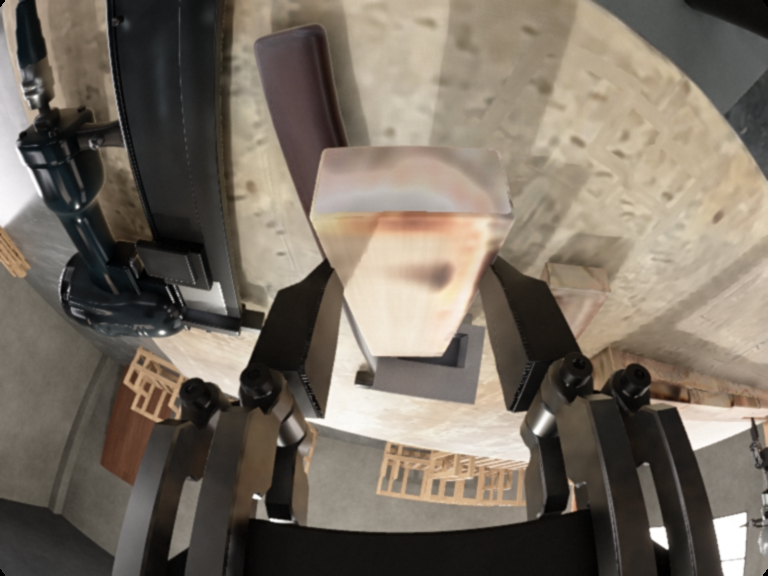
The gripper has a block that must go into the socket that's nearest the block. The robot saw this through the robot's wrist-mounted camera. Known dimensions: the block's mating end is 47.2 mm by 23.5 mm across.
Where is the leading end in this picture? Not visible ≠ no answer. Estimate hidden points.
(407,339)
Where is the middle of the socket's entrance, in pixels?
(432,346)
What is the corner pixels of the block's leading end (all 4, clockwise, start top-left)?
(372,322), (441,323), (442,356), (371,356)
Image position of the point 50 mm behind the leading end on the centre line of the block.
(408,317)
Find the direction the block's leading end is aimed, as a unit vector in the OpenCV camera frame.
[0.06, 0.39, 0.92]
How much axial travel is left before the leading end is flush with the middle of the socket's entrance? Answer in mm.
Unclear when looking along the axis: about 2 to 26 mm. A look from the side would help.
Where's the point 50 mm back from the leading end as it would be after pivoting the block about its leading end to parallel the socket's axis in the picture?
(407,333)
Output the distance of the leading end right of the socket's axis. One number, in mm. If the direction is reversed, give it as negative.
-17.8
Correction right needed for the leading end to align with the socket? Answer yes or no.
yes
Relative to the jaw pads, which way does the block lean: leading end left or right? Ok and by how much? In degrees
left, 1.0 degrees
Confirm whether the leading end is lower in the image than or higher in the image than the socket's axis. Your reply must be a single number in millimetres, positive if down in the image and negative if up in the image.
-4.8
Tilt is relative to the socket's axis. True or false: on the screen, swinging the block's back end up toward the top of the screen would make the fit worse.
True
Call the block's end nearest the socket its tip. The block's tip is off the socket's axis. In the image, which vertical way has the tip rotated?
Down
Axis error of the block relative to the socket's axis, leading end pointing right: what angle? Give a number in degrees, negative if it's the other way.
-0.8
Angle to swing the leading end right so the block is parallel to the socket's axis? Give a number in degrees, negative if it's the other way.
0.8
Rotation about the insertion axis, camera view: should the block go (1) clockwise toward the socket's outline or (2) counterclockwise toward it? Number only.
1
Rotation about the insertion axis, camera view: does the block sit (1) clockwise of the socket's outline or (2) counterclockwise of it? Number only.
2
